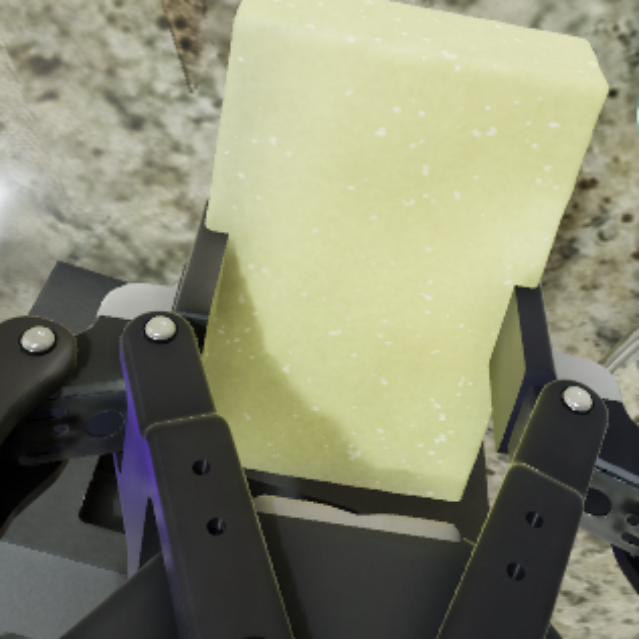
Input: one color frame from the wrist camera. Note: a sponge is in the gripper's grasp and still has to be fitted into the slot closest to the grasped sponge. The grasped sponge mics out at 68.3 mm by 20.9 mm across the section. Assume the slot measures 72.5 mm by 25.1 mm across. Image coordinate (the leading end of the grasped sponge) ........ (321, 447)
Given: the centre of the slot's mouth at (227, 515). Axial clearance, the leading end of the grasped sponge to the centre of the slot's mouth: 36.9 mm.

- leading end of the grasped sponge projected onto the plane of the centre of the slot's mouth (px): (273, 541)
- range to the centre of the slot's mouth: 26.7 cm
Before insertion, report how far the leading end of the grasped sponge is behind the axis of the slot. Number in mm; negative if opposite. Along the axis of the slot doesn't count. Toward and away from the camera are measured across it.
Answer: 0.0
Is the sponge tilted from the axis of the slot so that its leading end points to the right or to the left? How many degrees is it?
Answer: right, 9 deg
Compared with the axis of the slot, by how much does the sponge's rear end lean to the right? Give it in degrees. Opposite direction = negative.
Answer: -9
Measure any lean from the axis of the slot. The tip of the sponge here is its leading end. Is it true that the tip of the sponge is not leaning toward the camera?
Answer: Yes
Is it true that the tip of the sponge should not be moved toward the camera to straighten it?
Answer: No
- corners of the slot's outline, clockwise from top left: (106, 436), (360, 510), (355, 598), (75, 520)
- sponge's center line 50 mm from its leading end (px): (359, 289)
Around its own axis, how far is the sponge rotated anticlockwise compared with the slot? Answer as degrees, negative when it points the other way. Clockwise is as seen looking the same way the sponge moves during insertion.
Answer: +1
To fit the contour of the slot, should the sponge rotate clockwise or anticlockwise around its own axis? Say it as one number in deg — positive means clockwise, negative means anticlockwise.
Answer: +1
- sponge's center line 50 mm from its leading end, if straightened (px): (396, 297)
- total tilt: 10 deg
